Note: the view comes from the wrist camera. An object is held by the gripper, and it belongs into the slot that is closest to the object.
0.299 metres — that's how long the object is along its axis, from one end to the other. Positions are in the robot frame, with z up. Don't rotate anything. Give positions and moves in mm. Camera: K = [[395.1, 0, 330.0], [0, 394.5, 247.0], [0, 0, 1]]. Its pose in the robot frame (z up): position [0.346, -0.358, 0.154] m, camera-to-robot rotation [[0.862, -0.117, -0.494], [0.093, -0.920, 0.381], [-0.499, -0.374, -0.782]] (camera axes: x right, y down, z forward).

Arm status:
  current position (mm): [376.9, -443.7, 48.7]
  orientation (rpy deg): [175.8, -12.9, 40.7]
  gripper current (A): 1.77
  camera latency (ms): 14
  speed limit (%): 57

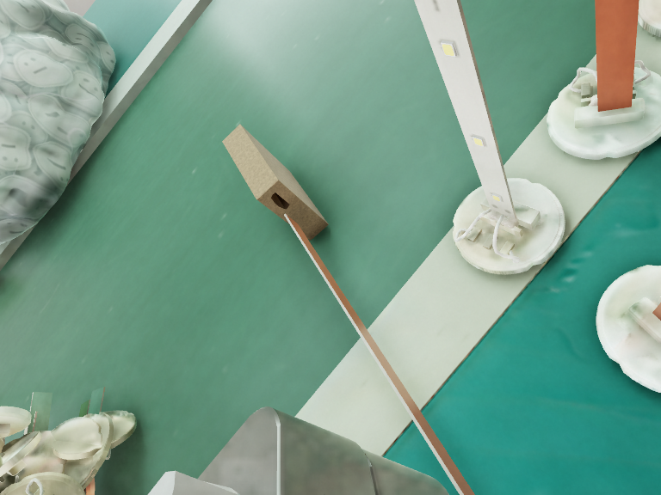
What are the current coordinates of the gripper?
[376.9, -443.7, 48.7]
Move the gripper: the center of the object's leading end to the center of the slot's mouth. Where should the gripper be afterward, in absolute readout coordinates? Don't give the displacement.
[371.1, -434.9, 51.7]
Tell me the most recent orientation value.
[175.8, -12.9, 40.7]
